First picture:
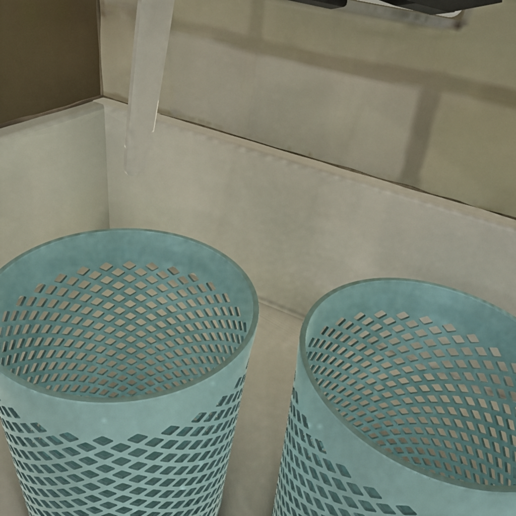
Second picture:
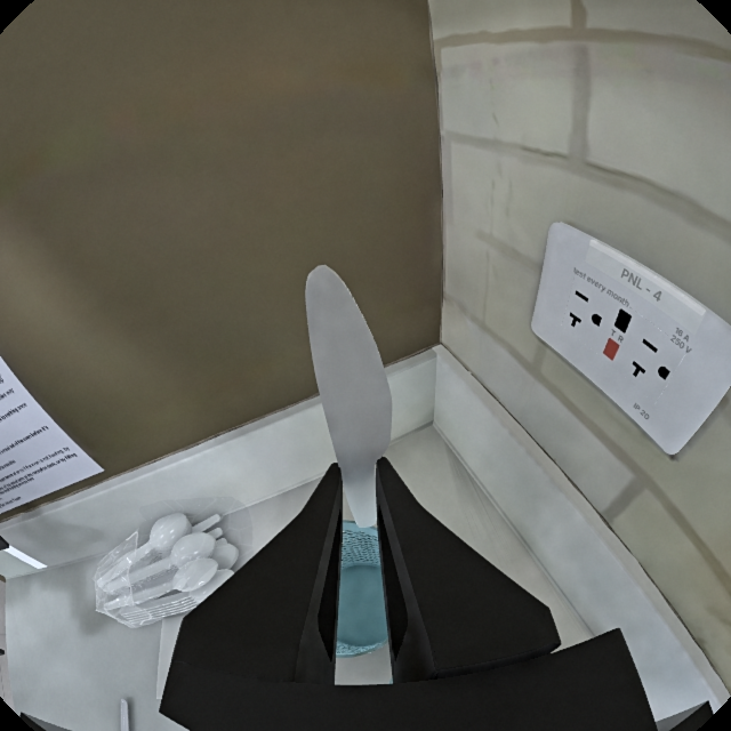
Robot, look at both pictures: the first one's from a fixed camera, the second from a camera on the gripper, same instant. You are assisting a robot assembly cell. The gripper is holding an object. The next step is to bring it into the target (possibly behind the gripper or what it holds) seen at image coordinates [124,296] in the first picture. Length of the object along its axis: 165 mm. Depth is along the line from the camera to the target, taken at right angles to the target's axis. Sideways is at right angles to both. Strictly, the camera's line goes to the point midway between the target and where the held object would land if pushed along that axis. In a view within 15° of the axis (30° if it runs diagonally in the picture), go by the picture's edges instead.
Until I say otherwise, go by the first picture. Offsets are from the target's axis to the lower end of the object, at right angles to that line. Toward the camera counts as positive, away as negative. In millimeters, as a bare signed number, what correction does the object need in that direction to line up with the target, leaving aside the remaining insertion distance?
37.1

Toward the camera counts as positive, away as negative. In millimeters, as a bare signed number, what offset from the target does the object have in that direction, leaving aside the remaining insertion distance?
-37.1

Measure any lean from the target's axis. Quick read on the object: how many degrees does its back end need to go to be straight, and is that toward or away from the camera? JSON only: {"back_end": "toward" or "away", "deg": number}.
{"back_end": "away", "deg": 4}

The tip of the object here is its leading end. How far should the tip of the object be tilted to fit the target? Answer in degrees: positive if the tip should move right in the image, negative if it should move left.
+7°

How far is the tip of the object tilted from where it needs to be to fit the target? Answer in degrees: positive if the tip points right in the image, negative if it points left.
-7°

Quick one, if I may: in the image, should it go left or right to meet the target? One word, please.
left
